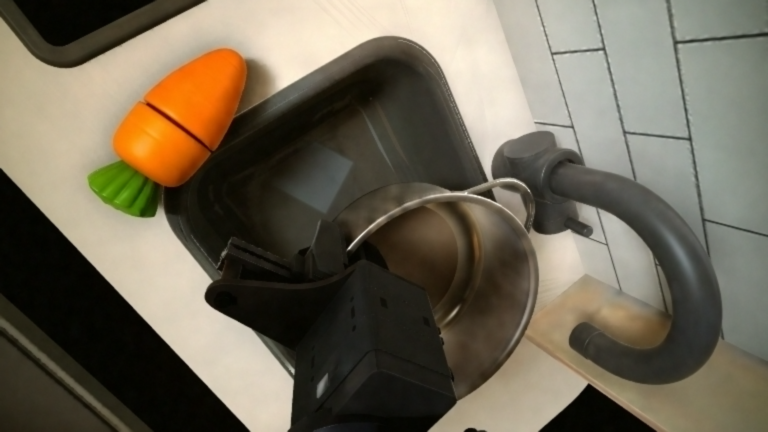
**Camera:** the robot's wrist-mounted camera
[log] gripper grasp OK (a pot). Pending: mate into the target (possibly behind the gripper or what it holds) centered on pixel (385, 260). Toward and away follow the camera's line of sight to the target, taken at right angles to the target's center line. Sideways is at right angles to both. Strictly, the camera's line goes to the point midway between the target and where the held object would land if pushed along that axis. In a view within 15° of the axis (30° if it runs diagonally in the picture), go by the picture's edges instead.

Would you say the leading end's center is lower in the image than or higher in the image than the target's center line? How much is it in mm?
Higher, 0.8 mm
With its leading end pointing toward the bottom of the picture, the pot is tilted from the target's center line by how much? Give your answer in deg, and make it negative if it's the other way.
-4.2
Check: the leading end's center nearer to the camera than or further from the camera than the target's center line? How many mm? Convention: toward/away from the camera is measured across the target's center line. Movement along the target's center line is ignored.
Nearer, 2.5 mm
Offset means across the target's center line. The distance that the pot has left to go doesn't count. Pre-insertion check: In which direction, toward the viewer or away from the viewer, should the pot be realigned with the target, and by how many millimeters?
Away from the viewer, 2.5 mm
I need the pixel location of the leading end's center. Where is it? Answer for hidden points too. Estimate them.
[396, 269]
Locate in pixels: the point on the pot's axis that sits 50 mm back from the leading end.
[435, 310]
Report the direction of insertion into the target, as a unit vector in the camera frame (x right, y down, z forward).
[-0.40, -0.25, 0.88]
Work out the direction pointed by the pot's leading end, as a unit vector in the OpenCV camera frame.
[-0.36, -0.31, 0.88]
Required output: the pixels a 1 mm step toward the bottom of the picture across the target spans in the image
1.6
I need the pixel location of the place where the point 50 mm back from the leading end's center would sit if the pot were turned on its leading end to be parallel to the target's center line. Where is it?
[439, 304]
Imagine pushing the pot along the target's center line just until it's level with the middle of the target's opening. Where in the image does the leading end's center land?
[383, 257]
